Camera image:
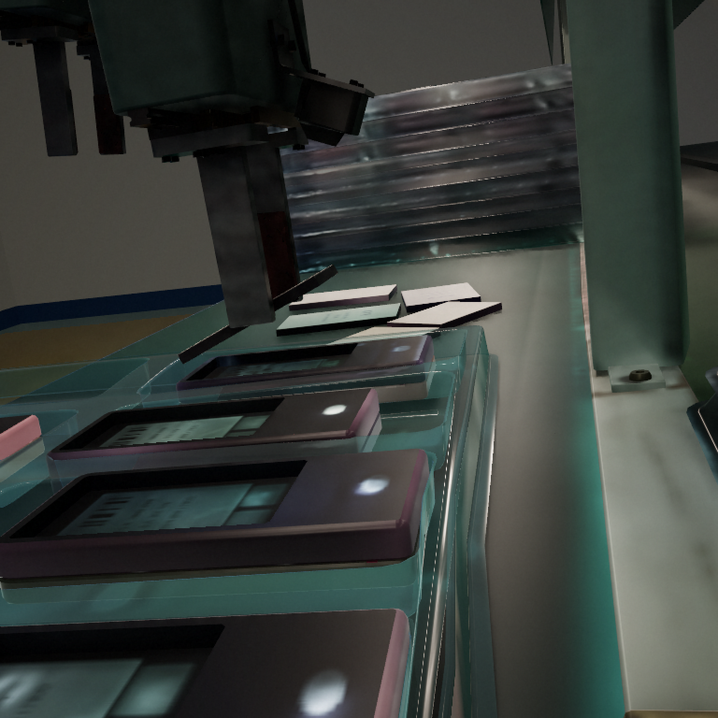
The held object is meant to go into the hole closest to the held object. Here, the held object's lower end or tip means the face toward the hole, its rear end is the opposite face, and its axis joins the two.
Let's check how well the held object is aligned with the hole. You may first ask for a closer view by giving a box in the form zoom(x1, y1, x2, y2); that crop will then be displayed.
zoom(80, 120, 450, 490)
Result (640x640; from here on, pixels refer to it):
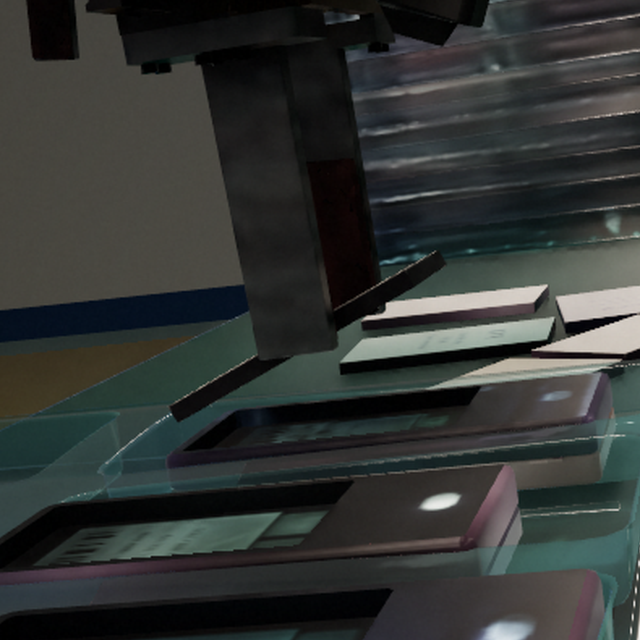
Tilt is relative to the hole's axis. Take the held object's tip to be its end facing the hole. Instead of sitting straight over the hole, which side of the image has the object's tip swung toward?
Right
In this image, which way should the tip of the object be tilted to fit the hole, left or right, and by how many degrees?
Left, 21.6 degrees
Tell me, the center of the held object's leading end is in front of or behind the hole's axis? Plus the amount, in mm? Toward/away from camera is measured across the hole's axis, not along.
10 mm in front
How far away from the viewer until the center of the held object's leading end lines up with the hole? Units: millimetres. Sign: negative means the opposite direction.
10
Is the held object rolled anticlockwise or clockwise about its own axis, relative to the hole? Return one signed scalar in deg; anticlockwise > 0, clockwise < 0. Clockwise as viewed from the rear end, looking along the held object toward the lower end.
0.2
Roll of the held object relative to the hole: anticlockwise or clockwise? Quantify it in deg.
0.2° anticlockwise
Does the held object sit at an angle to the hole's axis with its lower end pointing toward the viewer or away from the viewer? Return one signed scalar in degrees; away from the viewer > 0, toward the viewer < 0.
-7.8
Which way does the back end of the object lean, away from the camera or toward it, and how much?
Away from the camera, 7.8 degrees.
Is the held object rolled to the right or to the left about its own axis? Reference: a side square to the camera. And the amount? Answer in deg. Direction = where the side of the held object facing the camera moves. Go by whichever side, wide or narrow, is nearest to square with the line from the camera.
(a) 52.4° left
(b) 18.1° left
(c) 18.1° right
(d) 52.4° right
b
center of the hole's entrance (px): (337, 417)
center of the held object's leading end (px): (316, 341)
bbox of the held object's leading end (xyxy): [177, 264, 447, 423]
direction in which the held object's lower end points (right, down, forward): [0.50, 0.86, 0.11]
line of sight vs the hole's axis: 78.2°
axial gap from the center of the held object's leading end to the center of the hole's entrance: 22 mm
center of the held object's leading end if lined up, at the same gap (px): (324, 334)
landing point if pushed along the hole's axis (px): (330, 427)
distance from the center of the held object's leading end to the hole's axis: 10 mm
